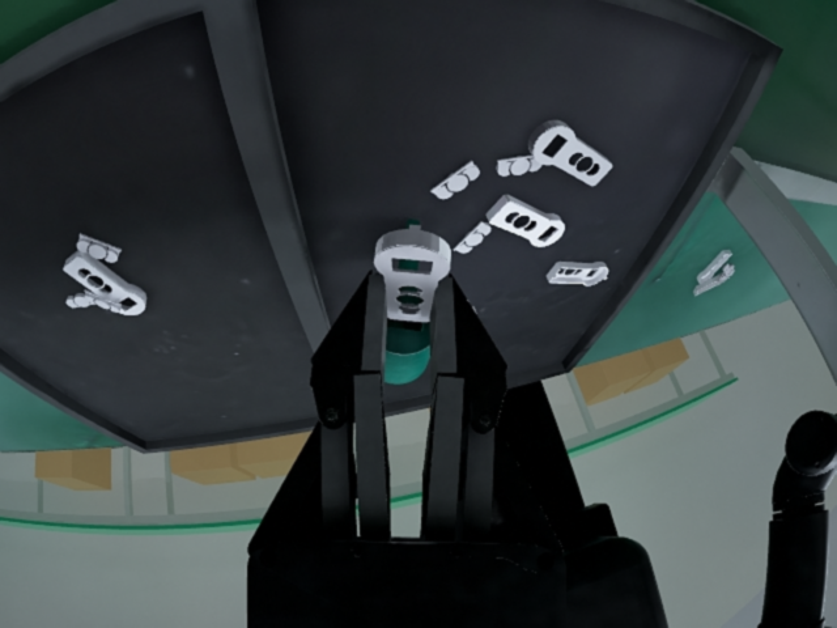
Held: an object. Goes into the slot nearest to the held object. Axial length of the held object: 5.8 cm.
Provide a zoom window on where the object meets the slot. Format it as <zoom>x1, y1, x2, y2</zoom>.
<zoom>360, 180, 560, 380</zoom>
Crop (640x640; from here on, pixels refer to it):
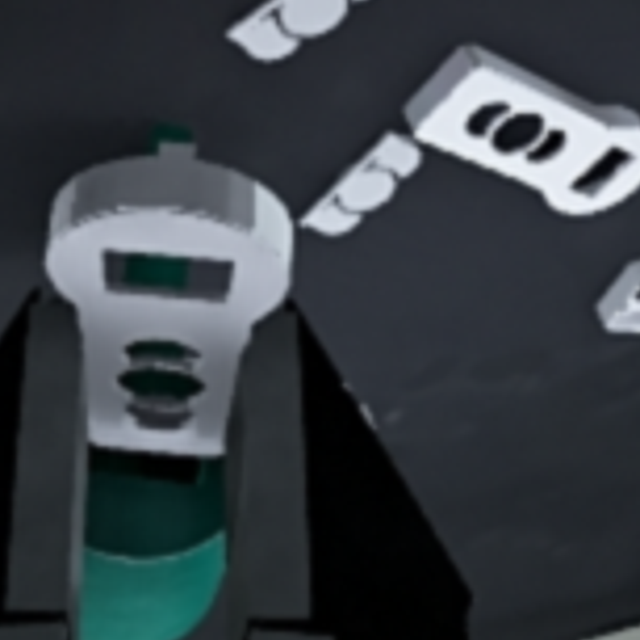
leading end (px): (159,425)
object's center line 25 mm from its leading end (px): (164,338)
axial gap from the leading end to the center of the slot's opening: 0.40 cm
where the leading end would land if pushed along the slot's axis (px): (156,440)
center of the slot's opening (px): (136,449)
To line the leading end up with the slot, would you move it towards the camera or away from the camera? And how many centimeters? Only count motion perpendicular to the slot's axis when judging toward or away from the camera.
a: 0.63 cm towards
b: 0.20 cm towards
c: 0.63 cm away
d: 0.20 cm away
b
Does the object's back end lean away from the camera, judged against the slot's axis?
no
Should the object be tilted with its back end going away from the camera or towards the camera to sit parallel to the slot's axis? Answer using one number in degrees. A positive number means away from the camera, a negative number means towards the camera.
+10.0
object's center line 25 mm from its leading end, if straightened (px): (184,310)
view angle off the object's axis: 23.3°
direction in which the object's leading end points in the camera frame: [-0.04, 0.39, 0.92]
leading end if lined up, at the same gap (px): (139,433)
